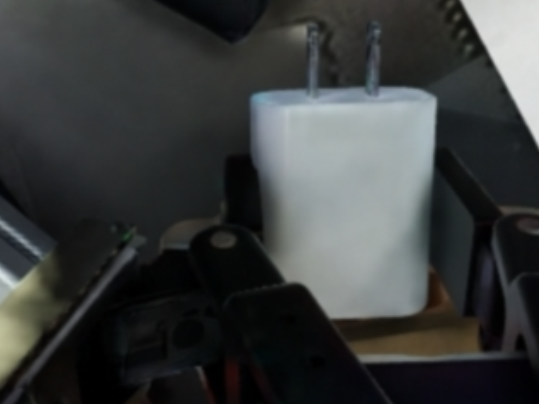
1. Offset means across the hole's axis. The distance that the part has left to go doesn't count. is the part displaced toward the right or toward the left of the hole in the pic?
toward the left
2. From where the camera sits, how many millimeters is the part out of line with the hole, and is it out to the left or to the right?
6.1 mm, to the left
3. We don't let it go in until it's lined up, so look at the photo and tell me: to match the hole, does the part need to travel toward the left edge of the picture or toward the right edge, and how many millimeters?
Toward the right edge, 6.1 mm
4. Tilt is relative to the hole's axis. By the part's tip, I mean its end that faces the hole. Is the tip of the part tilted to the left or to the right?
The tip is tilted to the left.
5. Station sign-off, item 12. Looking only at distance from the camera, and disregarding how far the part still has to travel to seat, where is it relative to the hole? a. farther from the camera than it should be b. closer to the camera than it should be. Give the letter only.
b
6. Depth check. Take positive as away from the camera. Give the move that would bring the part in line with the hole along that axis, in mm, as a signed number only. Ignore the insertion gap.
+9.9
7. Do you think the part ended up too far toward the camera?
Yes
